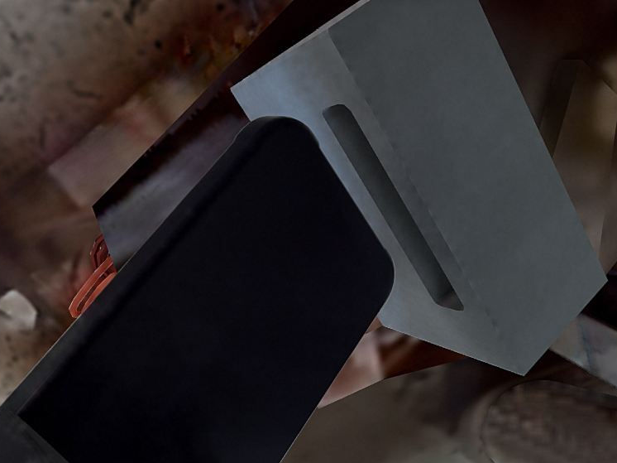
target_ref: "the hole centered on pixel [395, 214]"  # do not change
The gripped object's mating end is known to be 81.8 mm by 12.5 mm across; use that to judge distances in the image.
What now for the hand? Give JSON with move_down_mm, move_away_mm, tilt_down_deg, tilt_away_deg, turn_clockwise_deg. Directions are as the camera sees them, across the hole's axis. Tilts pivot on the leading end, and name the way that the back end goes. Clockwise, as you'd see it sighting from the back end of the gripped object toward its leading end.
{"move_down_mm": 15.6, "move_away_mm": 9.4, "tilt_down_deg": -12, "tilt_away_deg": 1, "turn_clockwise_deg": -16}
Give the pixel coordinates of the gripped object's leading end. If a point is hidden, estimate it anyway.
(345, 196)
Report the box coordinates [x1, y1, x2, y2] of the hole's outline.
[319, 101, 467, 313]
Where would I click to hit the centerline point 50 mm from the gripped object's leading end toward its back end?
(252, 320)
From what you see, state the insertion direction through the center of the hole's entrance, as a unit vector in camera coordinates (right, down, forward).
[0.73, -0.61, 0.32]
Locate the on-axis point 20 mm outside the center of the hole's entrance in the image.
(355, 250)
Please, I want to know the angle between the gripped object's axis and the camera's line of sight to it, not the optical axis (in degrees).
64 degrees
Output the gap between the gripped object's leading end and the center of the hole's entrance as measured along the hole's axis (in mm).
14 mm
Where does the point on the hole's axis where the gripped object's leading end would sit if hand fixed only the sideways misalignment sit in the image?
(367, 239)
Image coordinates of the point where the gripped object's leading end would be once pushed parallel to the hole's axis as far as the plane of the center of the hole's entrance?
(375, 171)
